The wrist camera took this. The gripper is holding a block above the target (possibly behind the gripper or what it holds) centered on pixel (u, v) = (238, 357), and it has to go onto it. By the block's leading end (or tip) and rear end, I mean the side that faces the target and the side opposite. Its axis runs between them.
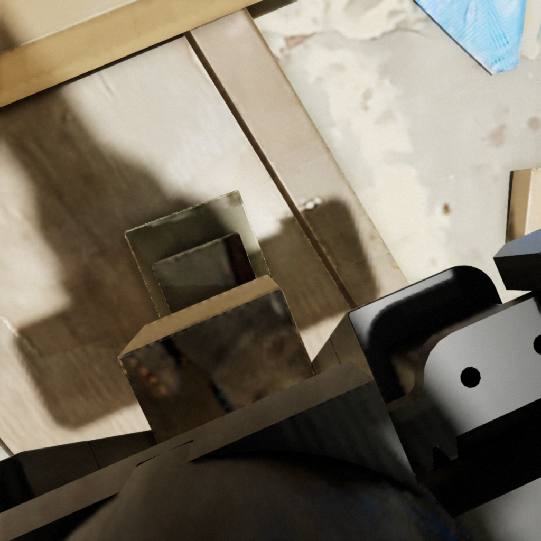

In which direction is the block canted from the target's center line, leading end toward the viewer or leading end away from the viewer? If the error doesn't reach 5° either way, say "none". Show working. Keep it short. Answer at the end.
If it were straight, the block would be seen about 23° from end-on
It's seen about 23° from end-on
Its rear end leans 23 - 23 = 0°
Final answer: none

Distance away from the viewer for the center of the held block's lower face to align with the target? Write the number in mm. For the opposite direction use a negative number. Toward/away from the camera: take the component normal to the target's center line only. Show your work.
Leading end at [245, 390], target at [238, 357]
Gap along the axis ≈ 31.7 mm
Pushed straight on, it lands at [241, 363]
Its miss has a component of 6.0 px away from the viewer
Scale that way ≈ 2.06 px/mm
Offset = 6.0 / 2.06 = 2.9 mm
Final answer: -2.9

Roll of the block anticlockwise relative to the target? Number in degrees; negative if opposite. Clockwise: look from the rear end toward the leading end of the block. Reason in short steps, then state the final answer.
Across its leading end, its midline runs from [184, 417] to [305, 364]
Matched to the target, that would run from [184, 415] to [305, 366]
So it's rolled about 1° anticlockwise
Final answer: 1

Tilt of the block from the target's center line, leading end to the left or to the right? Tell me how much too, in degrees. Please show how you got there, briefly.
Leading end at [245, 390]
10 mm back along its center line: [246, 401]
If it were straight, that would be at [247, 401]
The difference has a component of 0.2 px to the left
At about 2.74 px/mm, that's 0.2 / 2.74 = 0.1 mm
Its rear end leans asin(0.1 / 10) = 1° that way, so its leading end points to the right
Final answer: 1° right

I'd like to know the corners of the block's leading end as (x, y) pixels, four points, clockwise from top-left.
[142, 325], [268, 273], [340, 450], [224, 502]

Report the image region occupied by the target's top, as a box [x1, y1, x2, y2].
[149, 230, 319, 476]

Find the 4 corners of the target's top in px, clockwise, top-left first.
[149, 264], [239, 230], [319, 442], [238, 476]

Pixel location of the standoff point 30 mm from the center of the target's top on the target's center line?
[242, 382]

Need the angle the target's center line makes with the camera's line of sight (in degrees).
19

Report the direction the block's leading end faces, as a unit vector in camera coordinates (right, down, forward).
[-0.11, -0.10, 0.99]

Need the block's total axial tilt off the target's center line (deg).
1
